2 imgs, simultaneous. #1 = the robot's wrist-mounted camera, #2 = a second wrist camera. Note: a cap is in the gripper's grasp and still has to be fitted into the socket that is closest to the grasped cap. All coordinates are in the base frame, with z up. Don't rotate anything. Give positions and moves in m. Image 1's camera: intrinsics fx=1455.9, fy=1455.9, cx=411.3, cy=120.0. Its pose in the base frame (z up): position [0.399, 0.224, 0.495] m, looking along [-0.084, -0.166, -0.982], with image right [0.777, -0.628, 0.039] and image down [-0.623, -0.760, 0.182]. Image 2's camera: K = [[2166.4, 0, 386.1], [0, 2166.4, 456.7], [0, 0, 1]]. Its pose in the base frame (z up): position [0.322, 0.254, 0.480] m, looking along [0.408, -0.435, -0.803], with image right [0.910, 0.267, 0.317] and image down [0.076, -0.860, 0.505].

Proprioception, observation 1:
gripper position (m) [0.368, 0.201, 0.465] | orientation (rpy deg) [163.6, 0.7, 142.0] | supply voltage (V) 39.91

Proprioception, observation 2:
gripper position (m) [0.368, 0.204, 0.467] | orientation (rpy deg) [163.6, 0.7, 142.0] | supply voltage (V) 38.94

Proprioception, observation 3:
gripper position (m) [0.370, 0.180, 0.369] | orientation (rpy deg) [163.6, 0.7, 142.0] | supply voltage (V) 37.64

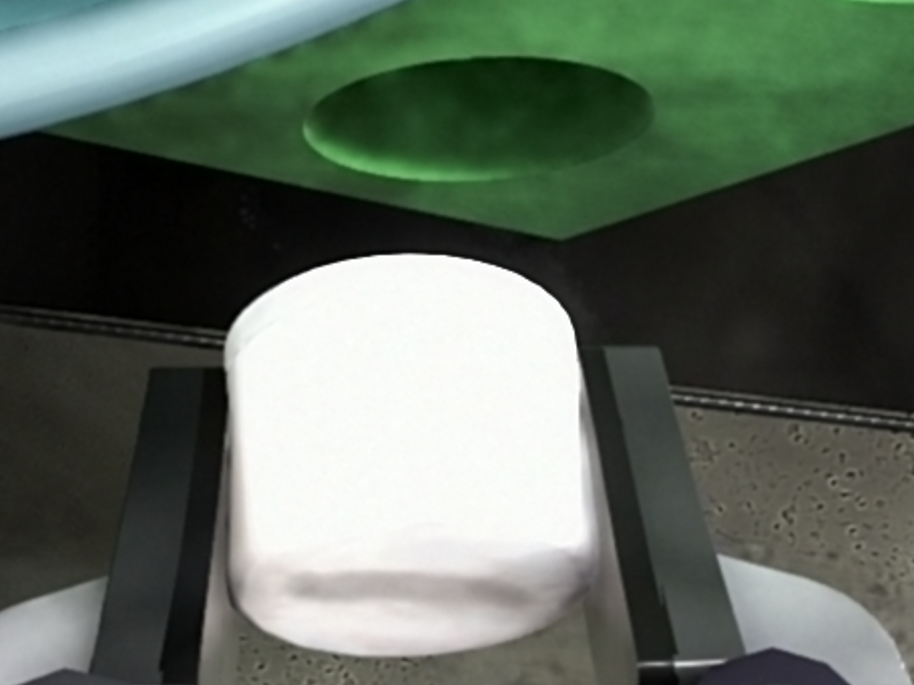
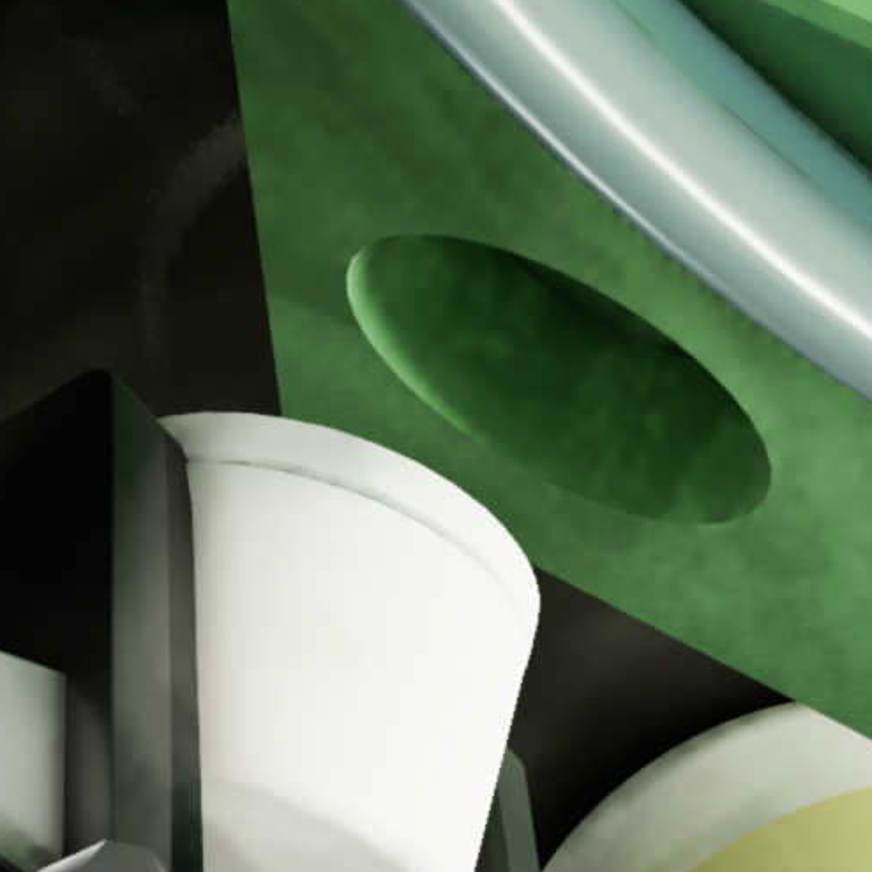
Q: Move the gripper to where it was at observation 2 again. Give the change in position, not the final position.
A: [-0.002, 0.024, 0.098]
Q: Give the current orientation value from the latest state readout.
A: [163.6, 0.7, 142.0]
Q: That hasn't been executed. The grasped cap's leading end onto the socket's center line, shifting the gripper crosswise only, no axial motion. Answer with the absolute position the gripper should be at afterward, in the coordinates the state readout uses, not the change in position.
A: [0.378, 0.176, 0.372]
